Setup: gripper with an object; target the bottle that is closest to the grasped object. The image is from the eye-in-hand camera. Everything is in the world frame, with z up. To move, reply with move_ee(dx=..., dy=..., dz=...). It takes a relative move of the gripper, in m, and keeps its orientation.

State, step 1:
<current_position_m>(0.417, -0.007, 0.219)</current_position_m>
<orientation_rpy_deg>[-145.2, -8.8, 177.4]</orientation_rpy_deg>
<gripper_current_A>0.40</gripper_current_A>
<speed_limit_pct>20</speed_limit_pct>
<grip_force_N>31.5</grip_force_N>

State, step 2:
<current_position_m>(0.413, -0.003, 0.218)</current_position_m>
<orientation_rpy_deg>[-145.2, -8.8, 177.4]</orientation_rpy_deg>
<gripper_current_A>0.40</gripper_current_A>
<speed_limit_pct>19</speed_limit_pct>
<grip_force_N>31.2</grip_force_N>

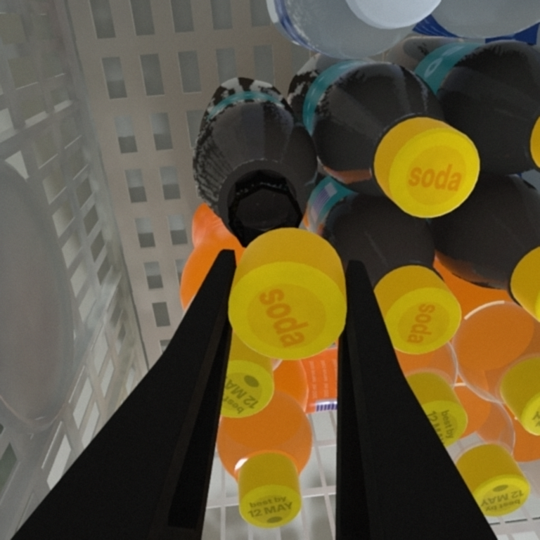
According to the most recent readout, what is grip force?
31.2 N
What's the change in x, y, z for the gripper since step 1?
(-0.004, 0.004, -0.001)
